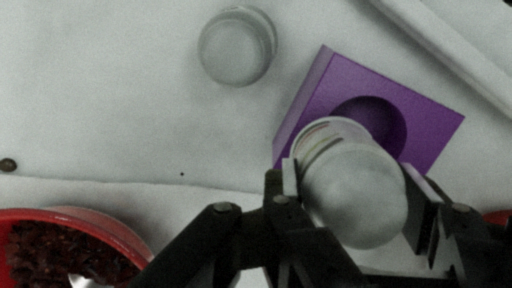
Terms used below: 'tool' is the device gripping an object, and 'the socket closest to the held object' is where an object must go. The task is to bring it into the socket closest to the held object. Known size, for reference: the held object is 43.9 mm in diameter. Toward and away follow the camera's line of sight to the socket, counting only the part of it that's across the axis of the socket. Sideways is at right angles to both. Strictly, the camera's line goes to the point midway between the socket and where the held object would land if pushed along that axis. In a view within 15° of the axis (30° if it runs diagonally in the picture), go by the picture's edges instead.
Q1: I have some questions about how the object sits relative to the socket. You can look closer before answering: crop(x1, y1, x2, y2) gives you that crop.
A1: crop(200, 40, 430, 270)
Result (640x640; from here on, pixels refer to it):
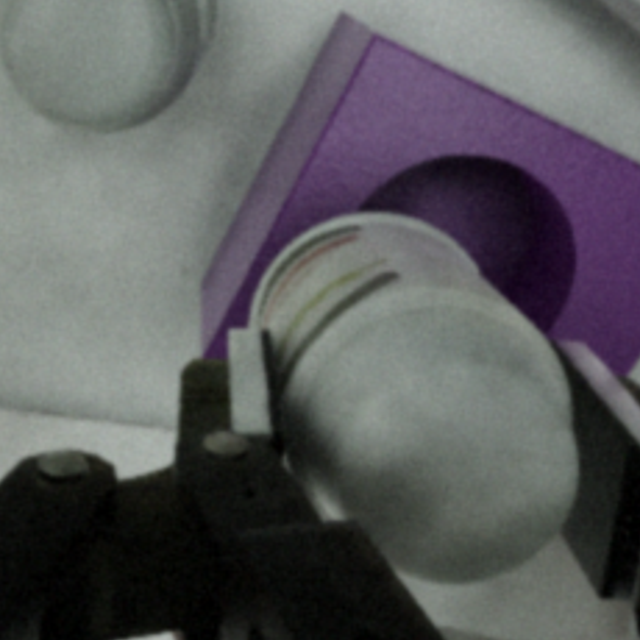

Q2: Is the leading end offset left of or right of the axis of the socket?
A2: Left

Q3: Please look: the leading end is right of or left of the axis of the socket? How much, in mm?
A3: Left, 19.0 mm

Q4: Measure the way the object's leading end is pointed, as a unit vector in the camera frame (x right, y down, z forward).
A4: [0.04, -0.22, 0.97]

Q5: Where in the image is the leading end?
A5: (368, 329)

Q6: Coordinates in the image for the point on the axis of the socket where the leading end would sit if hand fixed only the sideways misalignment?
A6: (470, 292)

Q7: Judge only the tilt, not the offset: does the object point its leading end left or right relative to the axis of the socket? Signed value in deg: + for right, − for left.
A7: -3.3

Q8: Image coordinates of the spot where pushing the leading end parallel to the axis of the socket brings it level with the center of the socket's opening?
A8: (359, 307)

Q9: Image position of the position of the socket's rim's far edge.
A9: (505, 365)

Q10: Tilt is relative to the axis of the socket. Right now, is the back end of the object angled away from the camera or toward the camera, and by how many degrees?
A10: Toward the camera, 5.8 degrees

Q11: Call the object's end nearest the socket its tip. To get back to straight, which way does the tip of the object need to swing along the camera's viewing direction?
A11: Toward the camera

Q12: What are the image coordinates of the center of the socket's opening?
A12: (455, 271)

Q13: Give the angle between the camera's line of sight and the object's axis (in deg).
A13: 17.5 deg

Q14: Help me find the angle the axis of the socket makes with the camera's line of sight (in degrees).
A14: 22.9 deg

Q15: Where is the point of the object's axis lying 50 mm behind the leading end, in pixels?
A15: (426, 425)

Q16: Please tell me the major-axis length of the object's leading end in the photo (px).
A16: 244 px

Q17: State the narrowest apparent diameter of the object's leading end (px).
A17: 229 px

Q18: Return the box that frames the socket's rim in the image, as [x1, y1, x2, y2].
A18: [336, 155, 576, 378]
